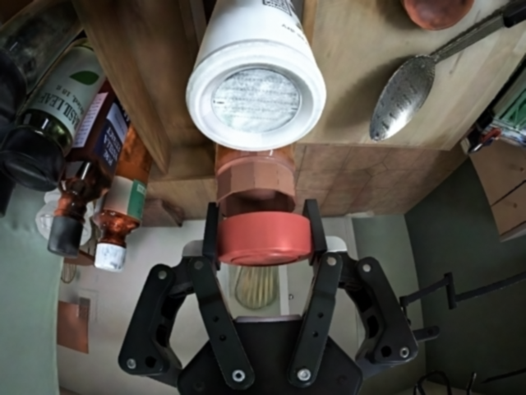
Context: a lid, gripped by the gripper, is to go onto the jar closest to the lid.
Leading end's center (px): (263, 227)
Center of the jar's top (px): (256, 207)
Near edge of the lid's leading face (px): (263, 211)
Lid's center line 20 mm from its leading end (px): (265, 260)
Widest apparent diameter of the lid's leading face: 94 px
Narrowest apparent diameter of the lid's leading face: 28 px
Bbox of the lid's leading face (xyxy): [216, 211, 310, 239]
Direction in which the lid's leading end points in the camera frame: [-0.04, -0.91, 0.41]
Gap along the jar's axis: 11.4 mm
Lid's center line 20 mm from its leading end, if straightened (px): (265, 260)
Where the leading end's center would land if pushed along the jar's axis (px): (262, 210)

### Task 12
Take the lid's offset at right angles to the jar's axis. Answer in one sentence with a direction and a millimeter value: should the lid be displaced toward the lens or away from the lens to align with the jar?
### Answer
It should be displaced 4.6 mm toward the lens.

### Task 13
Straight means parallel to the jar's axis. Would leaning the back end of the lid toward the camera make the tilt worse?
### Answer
No
